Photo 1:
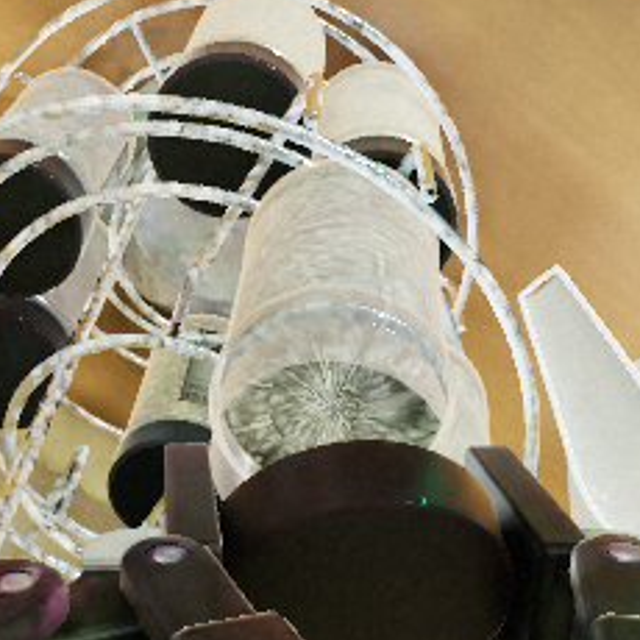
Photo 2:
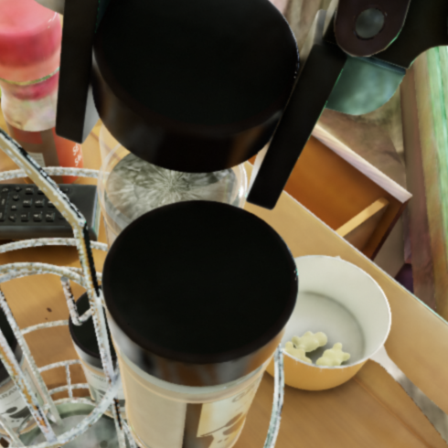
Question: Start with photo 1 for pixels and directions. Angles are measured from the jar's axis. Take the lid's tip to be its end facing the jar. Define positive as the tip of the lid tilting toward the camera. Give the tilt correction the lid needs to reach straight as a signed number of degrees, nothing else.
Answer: -7
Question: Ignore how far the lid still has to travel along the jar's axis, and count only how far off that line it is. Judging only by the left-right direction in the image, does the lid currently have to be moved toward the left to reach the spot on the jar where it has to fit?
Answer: Yes
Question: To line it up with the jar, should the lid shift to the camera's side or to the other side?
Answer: the camera's side
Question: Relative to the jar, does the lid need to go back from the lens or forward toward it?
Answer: Forward toward the lens, 4 mm.
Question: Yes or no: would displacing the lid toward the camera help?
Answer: Yes
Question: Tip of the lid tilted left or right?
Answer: Left
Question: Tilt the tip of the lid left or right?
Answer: Right
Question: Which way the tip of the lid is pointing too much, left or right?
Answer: It points too much to the left.
